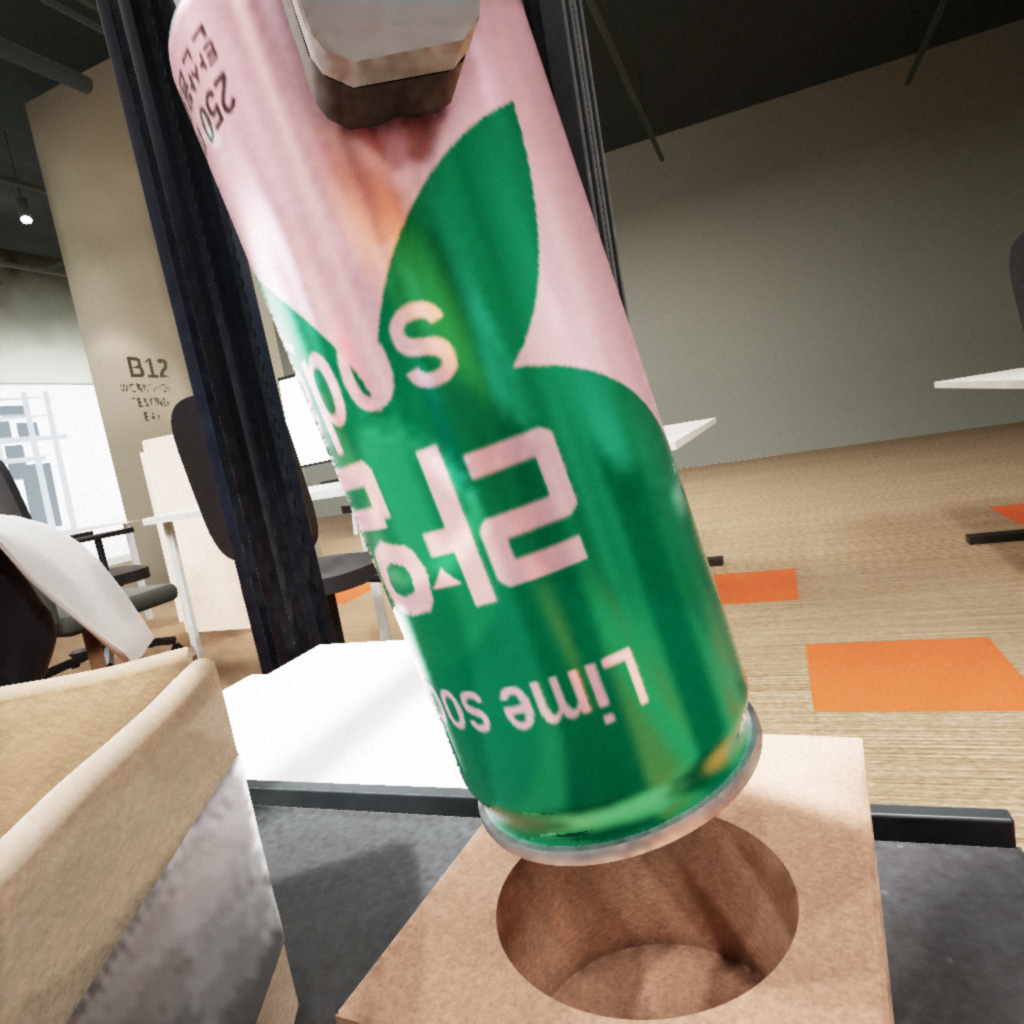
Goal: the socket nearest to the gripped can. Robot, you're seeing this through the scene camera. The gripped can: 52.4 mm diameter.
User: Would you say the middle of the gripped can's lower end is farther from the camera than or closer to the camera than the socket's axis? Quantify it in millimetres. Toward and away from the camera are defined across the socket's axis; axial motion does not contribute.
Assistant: farther, 0.4 mm
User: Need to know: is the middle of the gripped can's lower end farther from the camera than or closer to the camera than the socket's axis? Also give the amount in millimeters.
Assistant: farther, 0.4 mm
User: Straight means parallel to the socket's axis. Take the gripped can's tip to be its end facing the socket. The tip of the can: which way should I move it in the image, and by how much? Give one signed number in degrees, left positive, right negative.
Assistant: 10.4°
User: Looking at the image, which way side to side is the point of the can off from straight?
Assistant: Right
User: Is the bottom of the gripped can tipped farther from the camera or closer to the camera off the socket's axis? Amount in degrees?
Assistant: farther, 3.0 deg
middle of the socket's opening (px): [640, 891]
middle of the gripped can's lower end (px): [616, 761]
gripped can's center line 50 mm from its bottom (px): [520, 503]
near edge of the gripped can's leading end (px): [633, 859]
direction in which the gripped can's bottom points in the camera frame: [0.35, 0.93, 0.15]
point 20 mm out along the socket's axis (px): [624, 790]
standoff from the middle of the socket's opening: 25.4 mm
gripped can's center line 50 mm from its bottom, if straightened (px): [572, 488]
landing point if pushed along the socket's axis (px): [637, 890]
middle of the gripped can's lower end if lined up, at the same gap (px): [619, 762]
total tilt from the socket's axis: 10.8 deg
